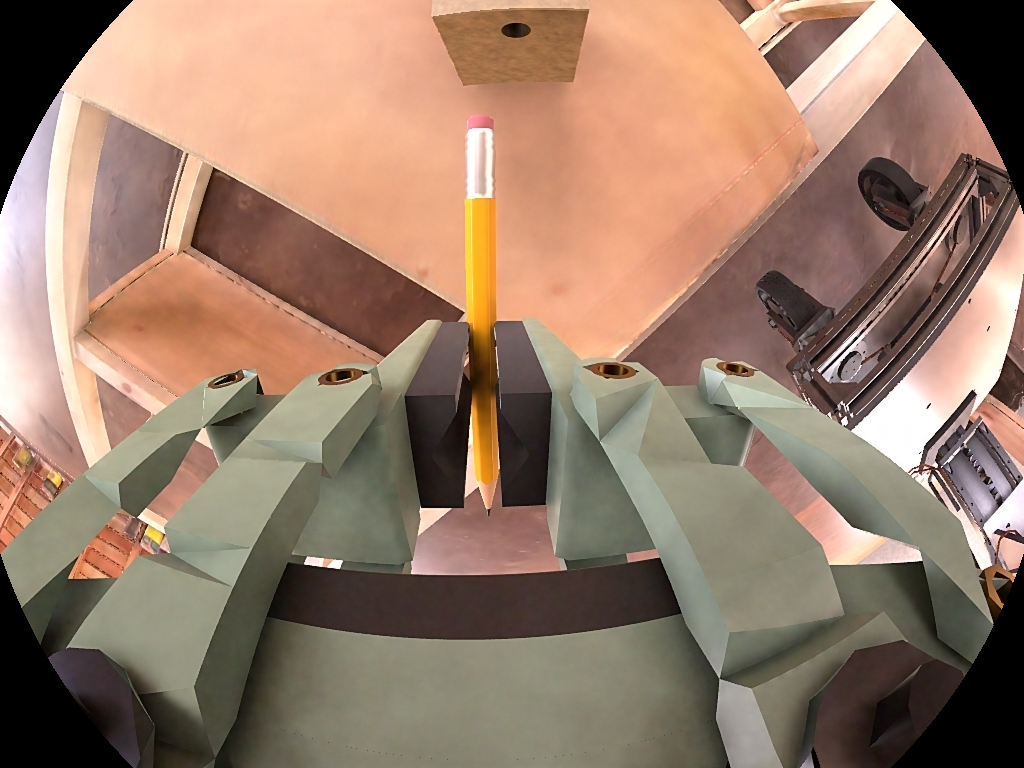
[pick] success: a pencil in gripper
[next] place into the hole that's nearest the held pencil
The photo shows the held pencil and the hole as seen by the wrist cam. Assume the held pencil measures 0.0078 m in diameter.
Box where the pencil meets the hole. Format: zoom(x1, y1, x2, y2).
zoom(330, 0, 670, 340)
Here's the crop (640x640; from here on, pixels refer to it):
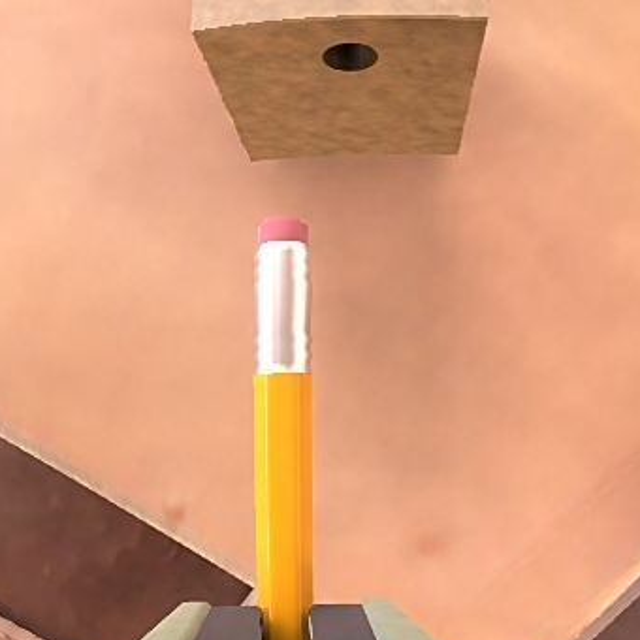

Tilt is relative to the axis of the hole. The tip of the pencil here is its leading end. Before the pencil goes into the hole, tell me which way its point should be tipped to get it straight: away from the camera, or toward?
Away

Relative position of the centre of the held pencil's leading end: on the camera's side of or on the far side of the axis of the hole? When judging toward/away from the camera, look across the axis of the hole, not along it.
Camera's side

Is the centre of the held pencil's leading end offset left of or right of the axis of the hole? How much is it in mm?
Left, 9.7 mm

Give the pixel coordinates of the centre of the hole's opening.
(350, 57)

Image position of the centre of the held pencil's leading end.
(283, 220)

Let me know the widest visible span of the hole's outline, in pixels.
56 px

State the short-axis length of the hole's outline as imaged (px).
28 px

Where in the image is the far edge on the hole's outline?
(349, 71)

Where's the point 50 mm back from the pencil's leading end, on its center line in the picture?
(285, 575)

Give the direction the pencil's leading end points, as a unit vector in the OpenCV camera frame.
[0.00, -0.91, -0.41]

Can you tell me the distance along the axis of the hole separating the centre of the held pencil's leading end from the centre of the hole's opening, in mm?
32.9 mm

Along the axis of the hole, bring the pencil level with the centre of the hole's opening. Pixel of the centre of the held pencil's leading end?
(283, 37)
